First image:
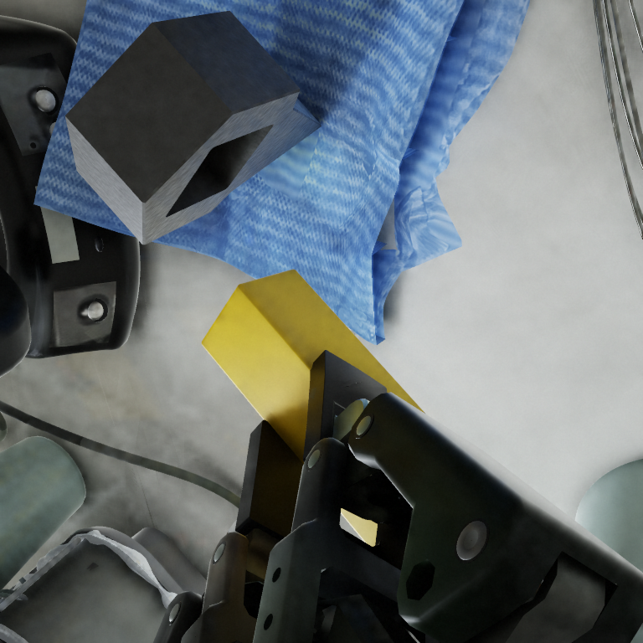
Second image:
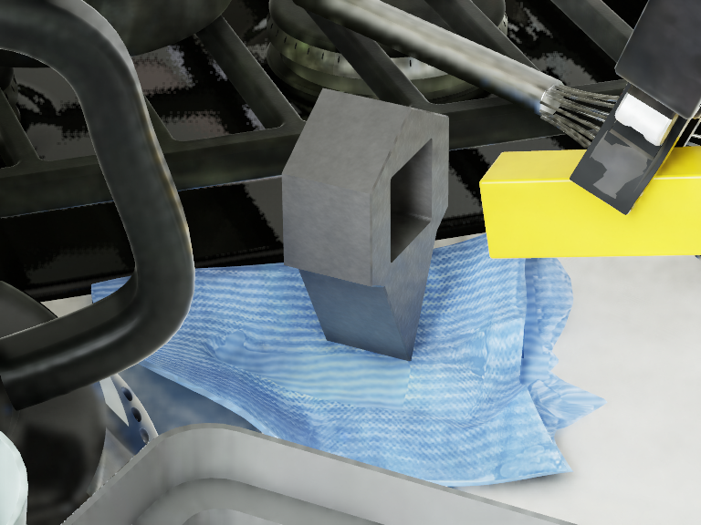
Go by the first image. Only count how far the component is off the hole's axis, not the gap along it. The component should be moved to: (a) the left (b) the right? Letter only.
b
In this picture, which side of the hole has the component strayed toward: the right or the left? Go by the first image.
It has strayed toward the left.
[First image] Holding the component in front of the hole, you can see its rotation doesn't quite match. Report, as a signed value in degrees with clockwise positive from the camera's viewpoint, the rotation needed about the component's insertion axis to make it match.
-5.5 degrees
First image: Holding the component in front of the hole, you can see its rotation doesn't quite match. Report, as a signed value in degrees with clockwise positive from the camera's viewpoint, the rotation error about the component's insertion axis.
+5.5 degrees
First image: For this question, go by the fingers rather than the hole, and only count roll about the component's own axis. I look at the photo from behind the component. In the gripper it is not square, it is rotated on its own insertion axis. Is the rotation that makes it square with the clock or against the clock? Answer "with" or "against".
with
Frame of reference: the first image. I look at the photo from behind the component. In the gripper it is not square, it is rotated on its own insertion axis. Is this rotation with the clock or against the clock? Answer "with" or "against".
against
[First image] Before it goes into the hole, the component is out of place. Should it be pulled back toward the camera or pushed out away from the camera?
Pushed out
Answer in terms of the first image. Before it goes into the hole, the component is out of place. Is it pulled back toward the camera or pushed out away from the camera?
Pulled back
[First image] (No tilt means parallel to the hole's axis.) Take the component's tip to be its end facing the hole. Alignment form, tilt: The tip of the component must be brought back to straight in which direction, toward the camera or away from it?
The tip must be brought back 13.9° toward the camera.
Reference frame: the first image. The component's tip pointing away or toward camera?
away
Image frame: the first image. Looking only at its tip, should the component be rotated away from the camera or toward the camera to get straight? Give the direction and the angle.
Toward the camera, 13.9°
